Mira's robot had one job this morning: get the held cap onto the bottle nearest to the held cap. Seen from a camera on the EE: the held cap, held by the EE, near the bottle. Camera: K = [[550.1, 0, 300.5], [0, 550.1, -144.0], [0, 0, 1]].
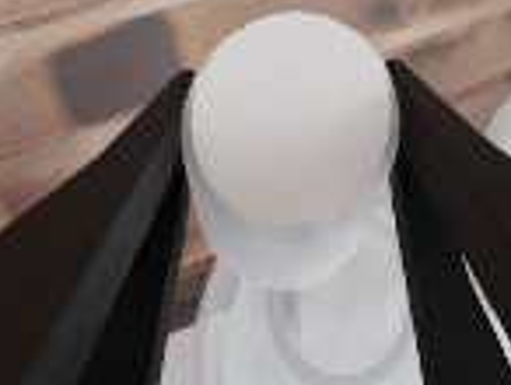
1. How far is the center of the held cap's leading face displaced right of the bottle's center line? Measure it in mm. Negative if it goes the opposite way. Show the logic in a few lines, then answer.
Bottom at (288, 170), bottle at (340, 230)
Gap along the axis ≈ 23.6 mm
Pushed straight on, it lands at (293, 231)
Its miss has a component of 46.4 px left
Scale that way ≈ 4.57 px/mm
Offset = 46.4 / 4.57 = 10.2 mm
=> -10.2
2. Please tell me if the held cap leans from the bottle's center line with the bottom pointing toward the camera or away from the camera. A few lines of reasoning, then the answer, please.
Bottom at (288, 170)
20 mm back along its center line: (290, 129)
If it were straight, that would be at (282, 107)
The difference has a component of 20.5 px toward the camera
At about 5.25 px/mm, that's 20.5 / 5.25 = 3.9 mm
Its upper end leans asin(3.9 / 20) = 11° that way, so its bottom points away from the camera
=> away
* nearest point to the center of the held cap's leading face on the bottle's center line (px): (340, 169)
